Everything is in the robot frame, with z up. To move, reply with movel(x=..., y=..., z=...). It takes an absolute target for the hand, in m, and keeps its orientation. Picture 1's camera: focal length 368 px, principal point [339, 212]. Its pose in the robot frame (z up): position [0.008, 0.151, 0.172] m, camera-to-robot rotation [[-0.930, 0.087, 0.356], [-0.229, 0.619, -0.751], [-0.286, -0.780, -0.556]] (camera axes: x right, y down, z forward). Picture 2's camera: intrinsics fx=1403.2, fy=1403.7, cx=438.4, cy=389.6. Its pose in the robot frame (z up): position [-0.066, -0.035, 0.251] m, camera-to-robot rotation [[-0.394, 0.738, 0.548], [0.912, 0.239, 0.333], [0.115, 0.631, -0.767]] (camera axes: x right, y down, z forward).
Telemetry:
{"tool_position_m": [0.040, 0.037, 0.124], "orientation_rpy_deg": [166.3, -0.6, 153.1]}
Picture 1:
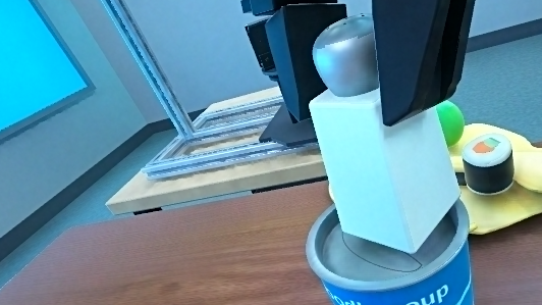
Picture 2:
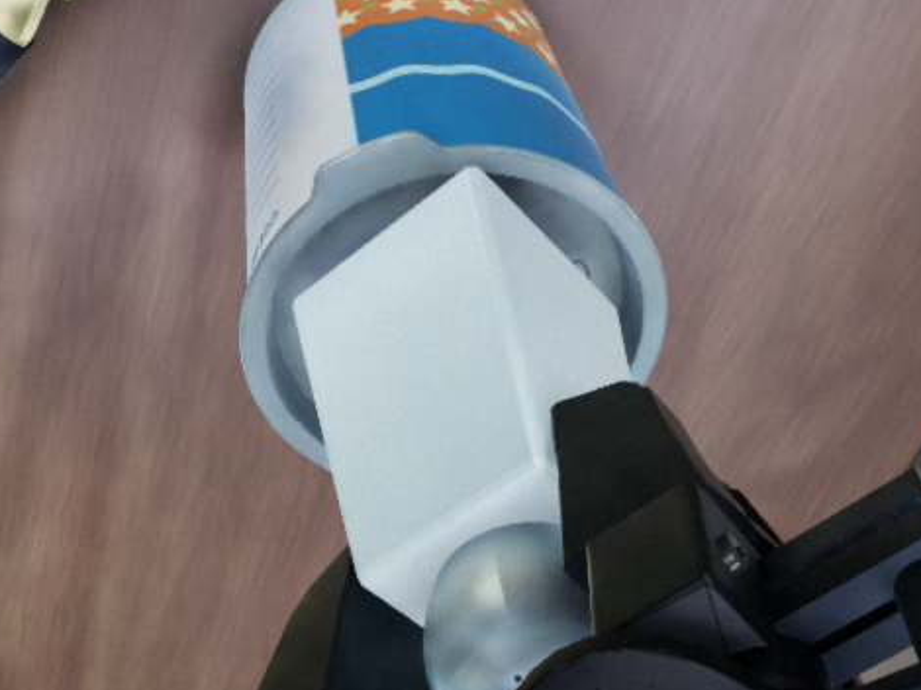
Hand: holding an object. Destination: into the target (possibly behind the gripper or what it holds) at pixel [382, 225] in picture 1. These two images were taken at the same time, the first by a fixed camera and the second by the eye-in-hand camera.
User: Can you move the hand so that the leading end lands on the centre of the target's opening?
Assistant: movel(x=0.048, y=0.041, z=0.122)
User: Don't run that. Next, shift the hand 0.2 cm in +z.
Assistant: movel(x=0.040, y=0.037, z=0.126)
